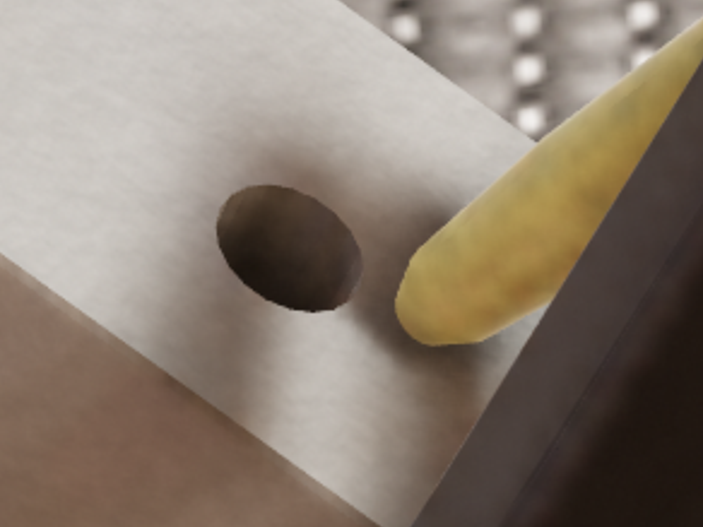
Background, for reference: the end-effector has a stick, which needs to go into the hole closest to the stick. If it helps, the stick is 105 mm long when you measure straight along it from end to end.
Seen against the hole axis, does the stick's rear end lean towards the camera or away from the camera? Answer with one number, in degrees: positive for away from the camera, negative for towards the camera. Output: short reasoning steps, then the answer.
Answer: Leading end at x=423, y=315
10 mm back along its center line: x=526, y=241
If it were straight, that would be at x=493, y=196
The difference has a component of 20.2 px towards the camera
At about 17.8 px/mm, that's 20.2 / 17.8 = 1.1 mm
Its rear end leans asin(1.1 / 10) = 6° that way, so its leading end points away from the camera
Answer: -6
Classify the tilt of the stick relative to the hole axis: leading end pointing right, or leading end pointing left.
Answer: left
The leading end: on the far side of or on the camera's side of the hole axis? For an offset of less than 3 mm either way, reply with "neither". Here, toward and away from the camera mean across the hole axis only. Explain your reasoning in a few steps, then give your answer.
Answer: Leading end at x=423, y=315, hole at x=290, y=247
Gap along the axis ≈ 1.6 mm
Pushed straight in, it lands at x=412, y=333
Its miss has a component of 20.3 px towards the camera
Scale that way ≈ 17.53 px/mm
Offset = 20.3 / 17.53 = 1.2 mm
Answer: neither
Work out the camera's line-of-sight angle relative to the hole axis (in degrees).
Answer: 37°
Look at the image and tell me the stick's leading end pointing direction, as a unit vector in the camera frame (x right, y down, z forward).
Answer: [-0.59, 0.42, 0.69]
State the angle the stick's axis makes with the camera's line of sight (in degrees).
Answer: 33°
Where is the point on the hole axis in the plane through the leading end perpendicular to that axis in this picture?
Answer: x=300, y=228
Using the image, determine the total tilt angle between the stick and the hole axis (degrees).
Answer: 14°
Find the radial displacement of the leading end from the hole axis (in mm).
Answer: 7.0 mm
